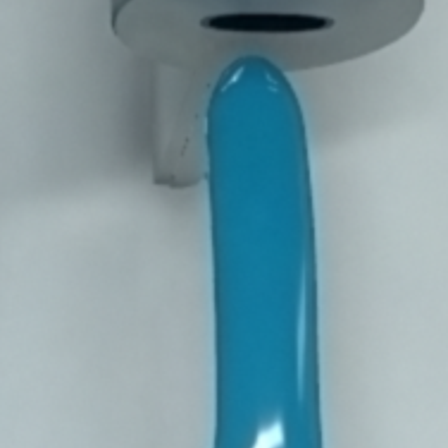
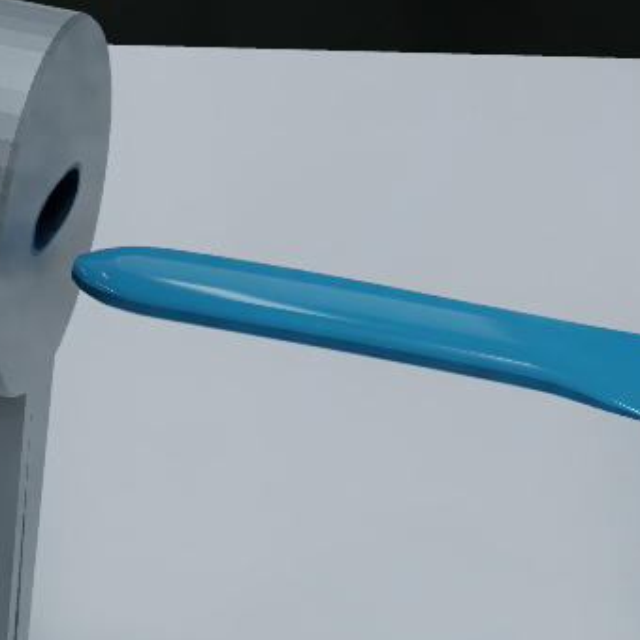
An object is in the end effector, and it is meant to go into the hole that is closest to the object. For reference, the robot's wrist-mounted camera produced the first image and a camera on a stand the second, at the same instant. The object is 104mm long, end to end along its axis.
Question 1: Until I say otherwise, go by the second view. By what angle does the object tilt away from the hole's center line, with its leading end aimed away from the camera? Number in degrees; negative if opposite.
1

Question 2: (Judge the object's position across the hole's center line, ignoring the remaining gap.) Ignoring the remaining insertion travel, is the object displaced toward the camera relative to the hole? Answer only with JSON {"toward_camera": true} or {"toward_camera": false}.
{"toward_camera": false}

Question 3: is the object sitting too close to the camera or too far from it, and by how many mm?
too far from the camera, 1.4 mm

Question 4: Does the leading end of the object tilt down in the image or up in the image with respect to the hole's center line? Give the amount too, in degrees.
down, 1°

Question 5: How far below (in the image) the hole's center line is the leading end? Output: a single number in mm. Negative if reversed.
5.0

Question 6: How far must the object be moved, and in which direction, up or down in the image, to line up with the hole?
5.0 mm up
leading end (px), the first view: [251, 58]
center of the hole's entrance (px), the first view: [267, 23]
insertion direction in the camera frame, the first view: [-0.04, -0.98, 0.17]
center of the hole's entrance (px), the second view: [57, 208]
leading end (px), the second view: [76, 266]
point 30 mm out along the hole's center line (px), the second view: [372, 273]
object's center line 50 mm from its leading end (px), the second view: [606, 364]
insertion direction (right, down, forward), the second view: [-0.97, -0.21, 0.09]
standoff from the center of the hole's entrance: 2.5 mm
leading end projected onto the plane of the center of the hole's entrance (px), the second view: [50, 261]
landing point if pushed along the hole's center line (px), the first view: [250, 38]

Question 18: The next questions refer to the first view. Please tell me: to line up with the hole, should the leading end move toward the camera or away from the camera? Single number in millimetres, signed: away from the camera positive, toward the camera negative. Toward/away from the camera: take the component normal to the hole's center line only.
-4.7

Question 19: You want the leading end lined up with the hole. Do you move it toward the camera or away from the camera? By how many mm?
toward, 4.7 mm
